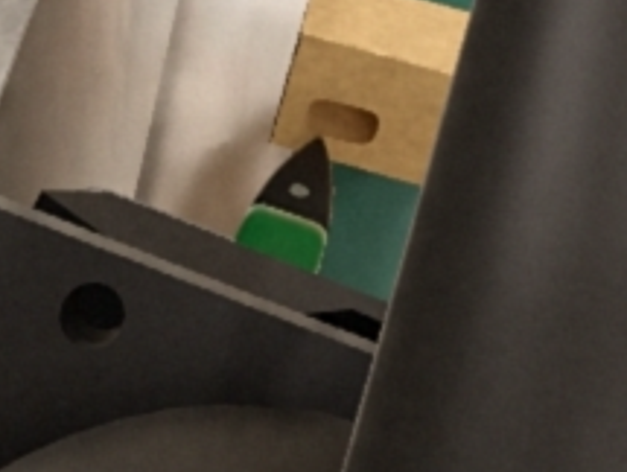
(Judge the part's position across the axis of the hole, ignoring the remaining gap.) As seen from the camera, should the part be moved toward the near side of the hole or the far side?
near
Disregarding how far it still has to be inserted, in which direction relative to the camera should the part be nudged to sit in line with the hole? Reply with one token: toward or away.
toward
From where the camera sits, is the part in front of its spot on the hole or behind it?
behind
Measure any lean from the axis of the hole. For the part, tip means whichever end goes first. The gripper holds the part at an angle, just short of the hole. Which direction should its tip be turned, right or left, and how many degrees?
Left, 7.3 degrees
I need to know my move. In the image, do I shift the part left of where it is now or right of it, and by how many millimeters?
Right of it, 6 mm
